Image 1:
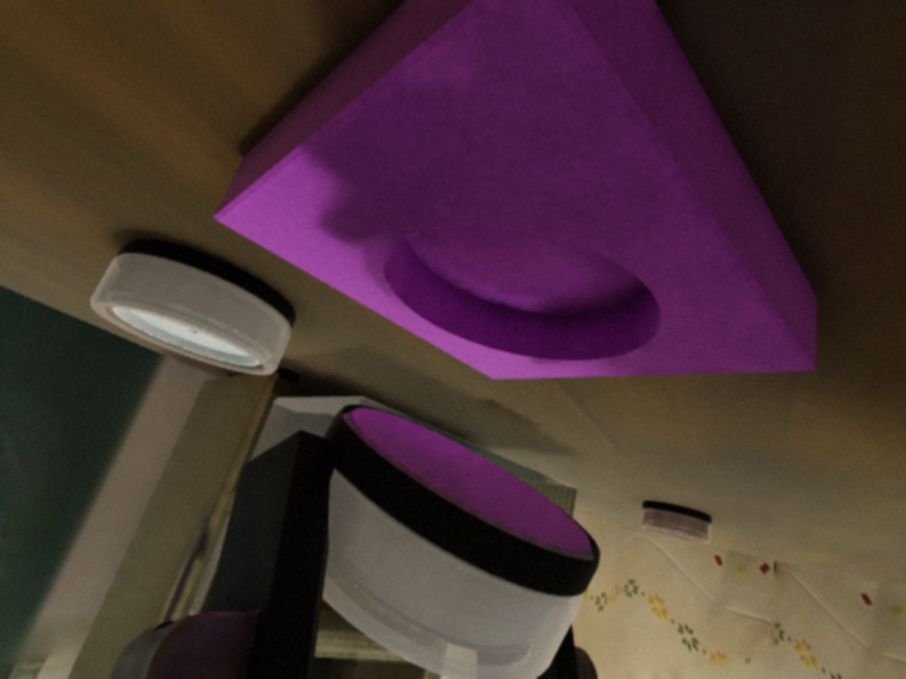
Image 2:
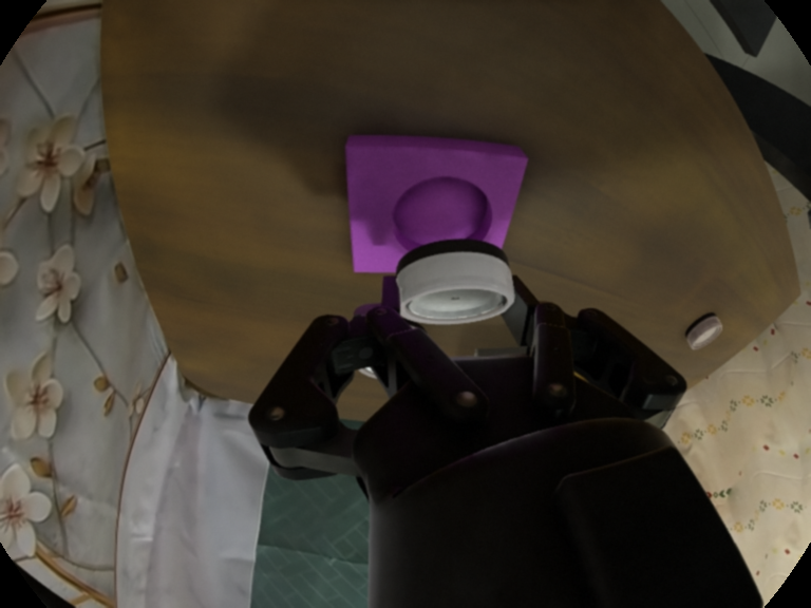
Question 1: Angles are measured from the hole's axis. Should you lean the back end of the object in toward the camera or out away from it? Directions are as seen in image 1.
toward

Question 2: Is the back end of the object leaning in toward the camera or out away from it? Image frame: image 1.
away

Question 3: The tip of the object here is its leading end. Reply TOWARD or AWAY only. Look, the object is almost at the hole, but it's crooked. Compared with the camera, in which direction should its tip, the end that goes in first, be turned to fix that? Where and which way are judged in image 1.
AWAY

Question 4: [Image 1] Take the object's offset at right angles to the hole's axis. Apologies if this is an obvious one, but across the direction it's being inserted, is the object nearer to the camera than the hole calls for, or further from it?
further

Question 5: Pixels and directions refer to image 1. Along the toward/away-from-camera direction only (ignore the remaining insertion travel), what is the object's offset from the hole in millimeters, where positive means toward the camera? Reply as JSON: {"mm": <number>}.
{"mm": -2.6}

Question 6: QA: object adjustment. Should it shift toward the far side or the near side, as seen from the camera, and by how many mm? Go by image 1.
Near side, 2.6 mm

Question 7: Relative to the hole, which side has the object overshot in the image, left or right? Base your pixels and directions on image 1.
Left

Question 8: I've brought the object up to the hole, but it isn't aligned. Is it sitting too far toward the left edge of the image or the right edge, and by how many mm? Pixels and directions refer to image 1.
The left edge, 0.8 mm

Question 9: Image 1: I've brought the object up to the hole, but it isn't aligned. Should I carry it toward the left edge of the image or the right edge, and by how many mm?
The right edge, 0.8 mm

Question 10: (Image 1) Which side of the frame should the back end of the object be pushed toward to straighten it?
Right
